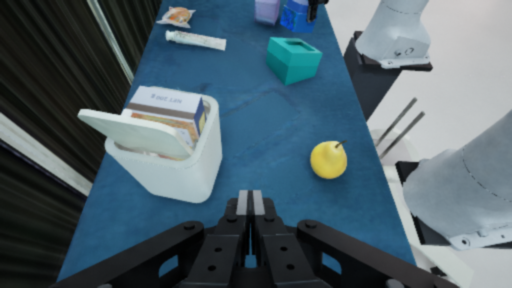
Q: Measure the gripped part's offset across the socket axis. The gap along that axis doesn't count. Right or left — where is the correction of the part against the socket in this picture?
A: Right
